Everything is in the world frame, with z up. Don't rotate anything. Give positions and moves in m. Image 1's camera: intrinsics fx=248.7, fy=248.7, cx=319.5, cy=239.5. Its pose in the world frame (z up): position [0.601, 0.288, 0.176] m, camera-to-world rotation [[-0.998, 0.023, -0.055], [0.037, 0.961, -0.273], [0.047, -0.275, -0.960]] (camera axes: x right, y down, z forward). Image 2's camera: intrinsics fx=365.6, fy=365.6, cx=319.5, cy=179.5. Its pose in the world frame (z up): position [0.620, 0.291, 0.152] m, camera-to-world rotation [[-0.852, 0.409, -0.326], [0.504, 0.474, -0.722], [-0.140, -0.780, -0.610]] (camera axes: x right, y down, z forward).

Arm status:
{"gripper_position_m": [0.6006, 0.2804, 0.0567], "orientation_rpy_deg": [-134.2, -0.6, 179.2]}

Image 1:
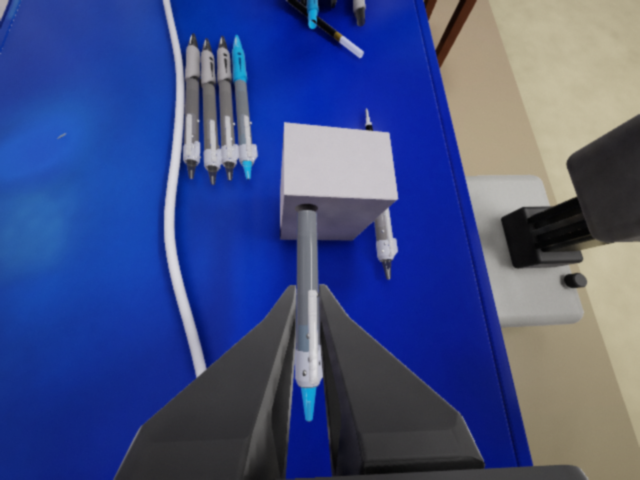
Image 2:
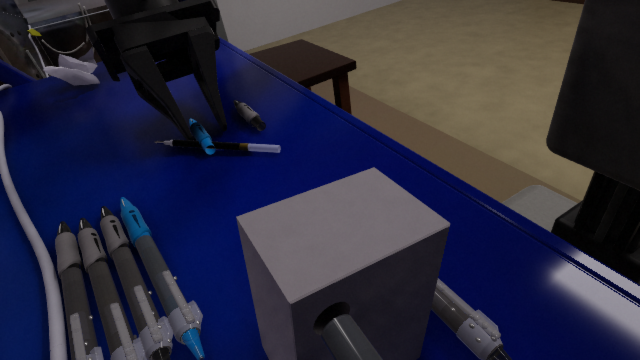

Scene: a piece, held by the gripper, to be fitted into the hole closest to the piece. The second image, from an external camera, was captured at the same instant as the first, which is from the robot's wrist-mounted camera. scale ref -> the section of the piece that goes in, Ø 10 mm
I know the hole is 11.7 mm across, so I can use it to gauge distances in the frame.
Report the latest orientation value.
[-134.2, -0.6, 179.2]

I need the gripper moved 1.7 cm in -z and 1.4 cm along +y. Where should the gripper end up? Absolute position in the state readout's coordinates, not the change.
[0.6006, 0.2944, 0.0397]
